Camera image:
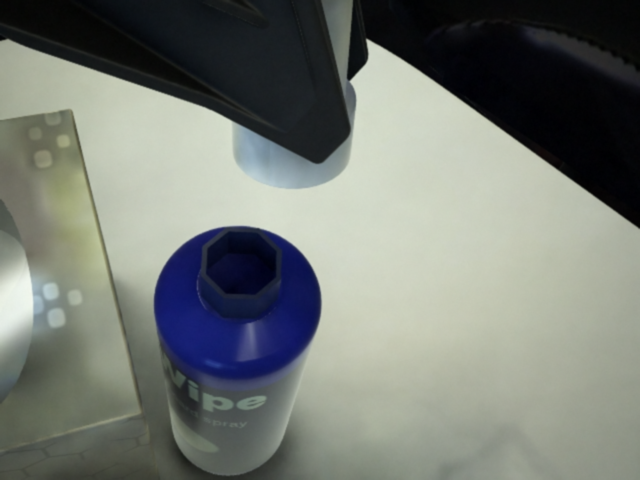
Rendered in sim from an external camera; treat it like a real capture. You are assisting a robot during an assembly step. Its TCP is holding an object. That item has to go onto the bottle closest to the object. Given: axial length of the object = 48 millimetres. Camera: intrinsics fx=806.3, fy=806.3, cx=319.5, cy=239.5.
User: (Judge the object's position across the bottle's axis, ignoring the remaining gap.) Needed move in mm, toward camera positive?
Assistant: 13.4 mm

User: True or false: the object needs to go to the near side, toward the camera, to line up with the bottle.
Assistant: True

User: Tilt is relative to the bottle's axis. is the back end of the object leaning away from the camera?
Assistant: yes

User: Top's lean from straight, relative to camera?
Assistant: 16° away from the camera.

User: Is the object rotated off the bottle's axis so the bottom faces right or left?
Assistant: Right

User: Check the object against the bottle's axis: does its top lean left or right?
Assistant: Left

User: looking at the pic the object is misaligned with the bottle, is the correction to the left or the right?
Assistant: to the left

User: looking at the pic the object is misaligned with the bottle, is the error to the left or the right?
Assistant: to the right

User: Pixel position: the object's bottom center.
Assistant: [291, 150]

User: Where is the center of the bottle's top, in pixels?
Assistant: [241, 262]

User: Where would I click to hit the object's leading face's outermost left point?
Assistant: [232, 146]

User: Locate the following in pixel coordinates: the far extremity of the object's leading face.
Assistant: [296, 115]

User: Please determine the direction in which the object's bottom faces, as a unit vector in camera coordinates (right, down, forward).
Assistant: [-0.06, 0.70, 0.71]

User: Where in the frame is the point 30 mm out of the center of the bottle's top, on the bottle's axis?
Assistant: [245, 208]

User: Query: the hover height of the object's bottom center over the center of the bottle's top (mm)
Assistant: 37.4

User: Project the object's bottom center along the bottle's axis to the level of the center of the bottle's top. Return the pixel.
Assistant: [280, 224]
